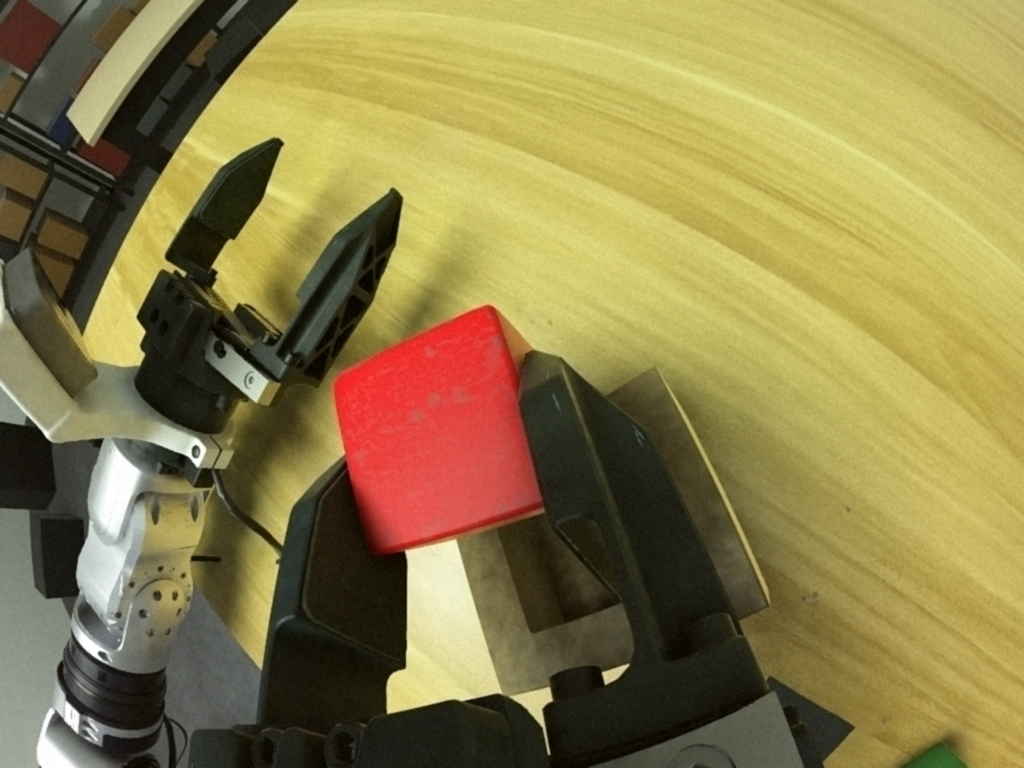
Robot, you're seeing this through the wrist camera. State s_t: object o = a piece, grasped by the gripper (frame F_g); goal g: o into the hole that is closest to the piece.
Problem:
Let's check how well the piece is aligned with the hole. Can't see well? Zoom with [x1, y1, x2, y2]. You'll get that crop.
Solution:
[300, 180, 790, 670]
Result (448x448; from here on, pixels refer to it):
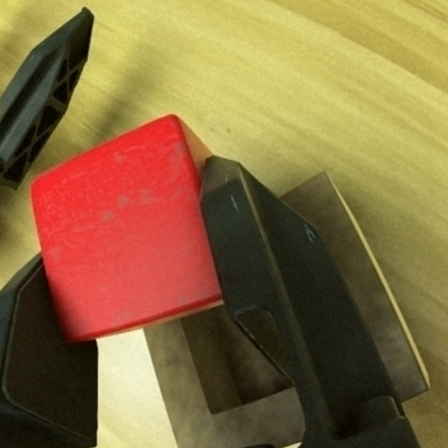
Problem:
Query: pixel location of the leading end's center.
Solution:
(179, 246)
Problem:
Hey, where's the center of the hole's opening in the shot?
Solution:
(249, 327)
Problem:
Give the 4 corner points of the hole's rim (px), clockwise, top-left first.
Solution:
(171, 291), (286, 232), (343, 366), (210, 415)
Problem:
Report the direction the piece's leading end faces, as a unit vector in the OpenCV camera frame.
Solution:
[0.30, 0.21, 0.93]
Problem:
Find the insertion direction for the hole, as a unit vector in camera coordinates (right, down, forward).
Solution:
[0.50, 0.33, 0.80]
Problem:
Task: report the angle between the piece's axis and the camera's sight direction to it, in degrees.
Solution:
20°
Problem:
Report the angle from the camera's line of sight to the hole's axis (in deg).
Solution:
23°
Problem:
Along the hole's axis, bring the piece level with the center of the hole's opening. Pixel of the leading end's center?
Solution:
(197, 253)
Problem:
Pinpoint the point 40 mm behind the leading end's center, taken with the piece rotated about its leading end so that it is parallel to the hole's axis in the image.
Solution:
(83, 206)
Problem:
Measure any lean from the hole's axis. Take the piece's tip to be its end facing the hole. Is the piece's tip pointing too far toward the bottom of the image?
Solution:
No
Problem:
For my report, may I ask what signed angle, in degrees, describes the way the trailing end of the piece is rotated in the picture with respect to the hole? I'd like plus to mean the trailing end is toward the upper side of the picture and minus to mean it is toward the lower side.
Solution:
-5°
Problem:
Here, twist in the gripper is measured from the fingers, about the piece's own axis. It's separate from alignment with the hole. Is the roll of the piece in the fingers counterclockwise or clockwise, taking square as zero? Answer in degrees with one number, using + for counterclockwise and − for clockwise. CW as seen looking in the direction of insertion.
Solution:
-5
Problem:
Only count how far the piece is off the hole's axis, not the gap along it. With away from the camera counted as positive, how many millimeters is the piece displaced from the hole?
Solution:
23.5 mm
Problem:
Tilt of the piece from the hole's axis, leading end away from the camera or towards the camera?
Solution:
away
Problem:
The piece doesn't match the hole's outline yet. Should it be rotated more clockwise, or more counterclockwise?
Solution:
It should be rotated more counterclockwise.
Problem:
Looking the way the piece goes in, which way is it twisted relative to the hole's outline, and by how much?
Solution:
Clockwise, 6°
